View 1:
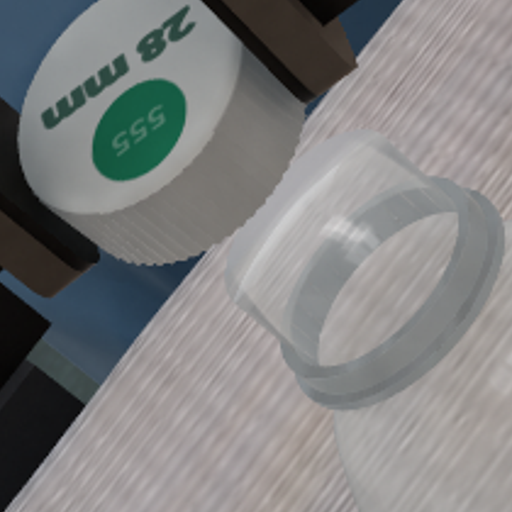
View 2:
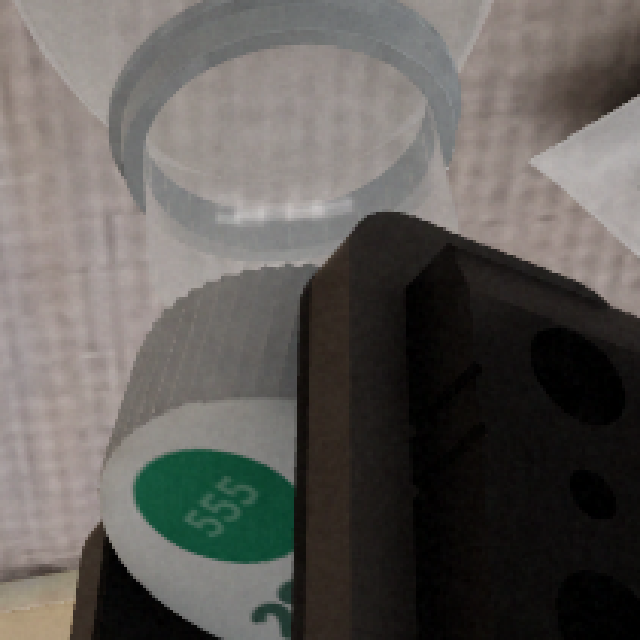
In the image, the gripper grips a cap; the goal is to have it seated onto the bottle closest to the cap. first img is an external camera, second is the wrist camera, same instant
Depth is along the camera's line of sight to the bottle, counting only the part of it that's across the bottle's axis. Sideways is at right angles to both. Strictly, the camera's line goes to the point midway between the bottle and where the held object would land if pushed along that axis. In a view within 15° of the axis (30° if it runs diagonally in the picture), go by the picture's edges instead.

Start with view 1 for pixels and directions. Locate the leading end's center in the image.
(192, 143)
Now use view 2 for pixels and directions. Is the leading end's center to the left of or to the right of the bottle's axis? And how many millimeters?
0.5 mm right
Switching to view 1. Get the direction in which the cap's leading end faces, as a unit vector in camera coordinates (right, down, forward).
[0.50, 0.42, 0.75]
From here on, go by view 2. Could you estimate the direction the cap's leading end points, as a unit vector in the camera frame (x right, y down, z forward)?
[0.22, -0.62, 0.75]
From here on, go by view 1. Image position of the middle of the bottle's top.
(307, 218)
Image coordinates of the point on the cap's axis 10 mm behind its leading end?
(139, 99)
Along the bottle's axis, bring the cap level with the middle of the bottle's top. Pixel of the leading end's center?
(293, 234)
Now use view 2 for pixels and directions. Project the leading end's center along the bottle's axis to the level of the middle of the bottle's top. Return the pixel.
(306, 234)
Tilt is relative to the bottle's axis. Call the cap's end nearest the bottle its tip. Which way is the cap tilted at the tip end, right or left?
Right
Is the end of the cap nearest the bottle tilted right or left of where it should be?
right
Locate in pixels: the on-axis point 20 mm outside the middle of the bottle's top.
(339, 459)
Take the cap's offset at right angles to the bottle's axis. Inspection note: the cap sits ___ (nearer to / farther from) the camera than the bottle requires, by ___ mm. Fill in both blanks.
Nearer to, 2.4 mm
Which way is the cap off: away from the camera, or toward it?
toward
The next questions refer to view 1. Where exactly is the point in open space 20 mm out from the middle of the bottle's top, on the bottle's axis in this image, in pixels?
(189, 110)
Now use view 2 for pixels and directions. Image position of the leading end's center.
(337, 407)
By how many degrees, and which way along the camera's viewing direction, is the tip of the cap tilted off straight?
7° away from the camera
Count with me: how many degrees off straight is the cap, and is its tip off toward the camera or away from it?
7 degrees, away from the camera.
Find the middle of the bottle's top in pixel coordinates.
(304, 254)
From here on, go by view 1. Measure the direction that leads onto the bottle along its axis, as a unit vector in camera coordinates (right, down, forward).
[0.63, 0.57, 0.53]
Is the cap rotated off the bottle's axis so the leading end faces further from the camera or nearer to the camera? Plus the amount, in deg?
17 degrees further
